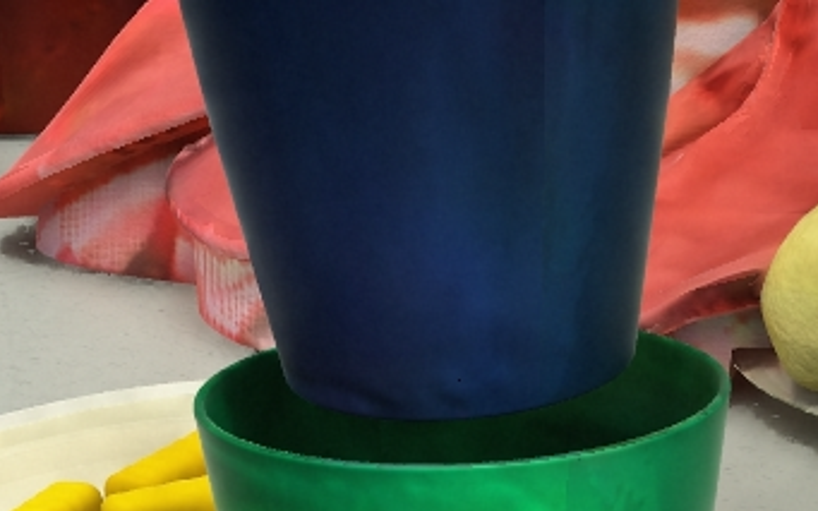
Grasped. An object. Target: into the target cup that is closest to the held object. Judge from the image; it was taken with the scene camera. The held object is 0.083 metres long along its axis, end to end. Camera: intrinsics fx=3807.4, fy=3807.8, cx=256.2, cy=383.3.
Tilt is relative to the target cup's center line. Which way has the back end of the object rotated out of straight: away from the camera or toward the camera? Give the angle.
Toward the camera, 3°
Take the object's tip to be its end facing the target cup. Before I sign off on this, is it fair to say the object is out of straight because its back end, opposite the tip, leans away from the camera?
No
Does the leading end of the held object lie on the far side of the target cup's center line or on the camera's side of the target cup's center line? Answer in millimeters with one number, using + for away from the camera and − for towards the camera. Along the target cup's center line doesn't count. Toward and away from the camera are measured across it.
-0.3
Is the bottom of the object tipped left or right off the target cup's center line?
right
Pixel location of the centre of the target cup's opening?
(460, 387)
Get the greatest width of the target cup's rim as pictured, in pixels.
515 px
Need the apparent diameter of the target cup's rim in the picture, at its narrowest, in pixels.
142 px
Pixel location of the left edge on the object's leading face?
(284, 377)
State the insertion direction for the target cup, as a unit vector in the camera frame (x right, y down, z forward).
[0.06, 0.96, 0.27]
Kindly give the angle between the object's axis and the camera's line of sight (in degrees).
72°
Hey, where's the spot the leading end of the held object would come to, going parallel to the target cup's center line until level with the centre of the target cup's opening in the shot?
(460, 387)
